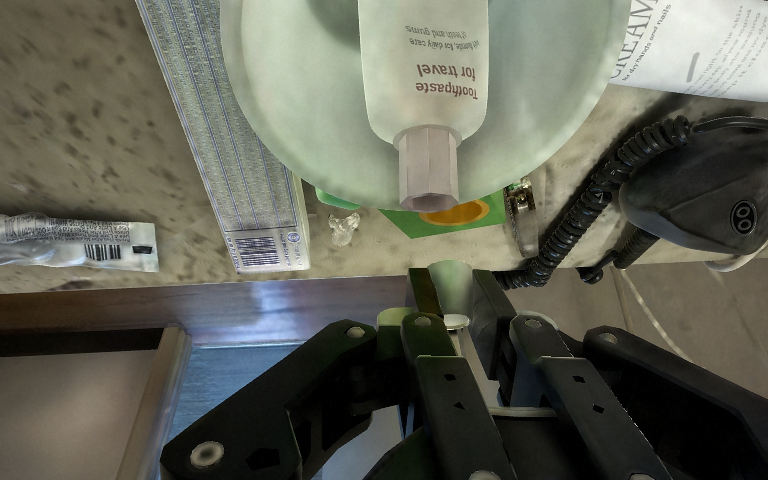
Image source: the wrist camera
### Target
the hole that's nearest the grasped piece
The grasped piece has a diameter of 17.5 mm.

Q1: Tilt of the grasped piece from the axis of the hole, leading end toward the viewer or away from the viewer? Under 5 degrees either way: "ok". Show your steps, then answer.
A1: Leading end at (448, 270)
10 mm back along its center line: (449, 296)
If it were straight, that would be at (449, 298)
The difference has a component of 1.5 px toward the viewer
At about 0.7 px/mm, that's 1.5 / 0.7 = 2.1 mm
Its rear end leans asin(2.1 / 10) = 12° that way, so its leading end points away from the viewer
So: Away
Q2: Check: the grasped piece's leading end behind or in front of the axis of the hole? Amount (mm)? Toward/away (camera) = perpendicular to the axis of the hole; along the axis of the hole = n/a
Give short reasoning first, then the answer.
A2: Leading end at (448, 270), hole at (453, 212)
Gap along the axis ≈ 22.6 mm
Pushed straight in, it lands at (444, 213)
Its miss has a component of 0.6 px away from the viewer
Scale that way ≈ 1.09 px/mm
Offset = 0.6 / 1.09 = 0.6 mm
So: Behind, 0.6 mm
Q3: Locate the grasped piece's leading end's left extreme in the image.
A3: (423, 272)
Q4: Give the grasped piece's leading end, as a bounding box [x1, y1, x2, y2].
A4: [423, 258, 472, 282]
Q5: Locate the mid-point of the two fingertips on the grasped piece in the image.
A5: (445, 293)
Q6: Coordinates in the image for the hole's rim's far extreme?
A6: (454, 223)
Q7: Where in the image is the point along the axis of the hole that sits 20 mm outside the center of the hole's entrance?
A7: (457, 263)
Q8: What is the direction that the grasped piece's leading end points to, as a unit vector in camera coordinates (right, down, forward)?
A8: [0.01, -0.84, 0.55]
